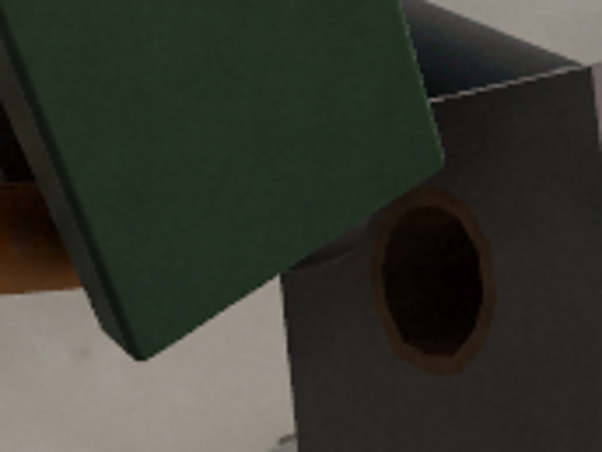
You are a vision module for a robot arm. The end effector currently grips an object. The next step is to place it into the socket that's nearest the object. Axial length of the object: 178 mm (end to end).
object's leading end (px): (343, 213)
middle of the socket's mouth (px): (431, 281)
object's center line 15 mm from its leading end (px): (147, 226)
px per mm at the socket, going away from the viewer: 8.7
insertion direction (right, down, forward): [0.84, -0.03, 0.55]
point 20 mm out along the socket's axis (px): (177, 305)
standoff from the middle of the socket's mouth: 6.5 mm
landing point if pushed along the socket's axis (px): (421, 208)
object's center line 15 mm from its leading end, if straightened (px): (148, 227)

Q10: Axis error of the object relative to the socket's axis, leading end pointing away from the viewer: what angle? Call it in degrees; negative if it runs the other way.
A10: 0
